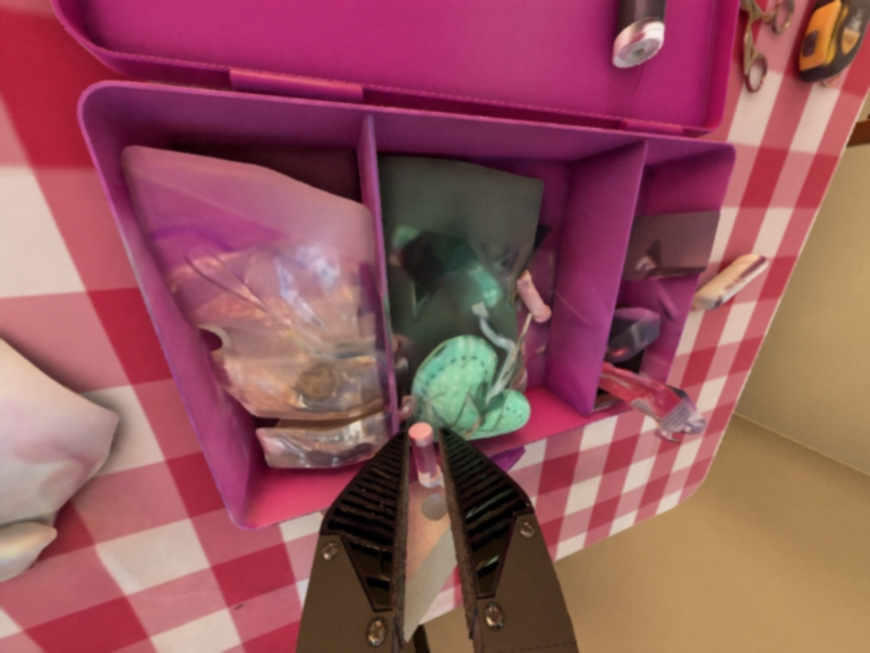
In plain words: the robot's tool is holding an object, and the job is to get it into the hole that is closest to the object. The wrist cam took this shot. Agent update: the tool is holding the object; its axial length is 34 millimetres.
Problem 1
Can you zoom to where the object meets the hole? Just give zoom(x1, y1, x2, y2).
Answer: zoom(380, 380, 520, 520)
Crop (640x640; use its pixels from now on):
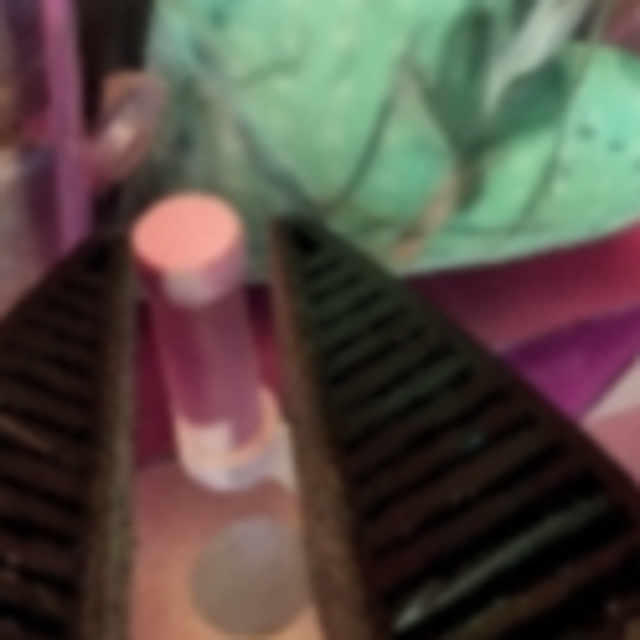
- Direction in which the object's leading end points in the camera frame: [0.10, 0.93, 0.36]
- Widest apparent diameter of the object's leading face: 106 px
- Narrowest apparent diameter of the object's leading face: 90 px
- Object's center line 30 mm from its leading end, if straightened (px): x=201, y=253
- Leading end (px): x=232, y=448
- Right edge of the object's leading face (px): x=284, y=437
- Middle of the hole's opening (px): x=252, y=576
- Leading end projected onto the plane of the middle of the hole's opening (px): x=247, y=543
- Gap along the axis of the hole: 16.4 mm
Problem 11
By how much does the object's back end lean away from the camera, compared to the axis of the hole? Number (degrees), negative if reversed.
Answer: 1
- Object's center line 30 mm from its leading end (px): x=204, y=250
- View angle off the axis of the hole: 36°
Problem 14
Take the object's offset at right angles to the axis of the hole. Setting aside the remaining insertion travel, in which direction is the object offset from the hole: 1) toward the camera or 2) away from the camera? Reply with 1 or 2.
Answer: 2
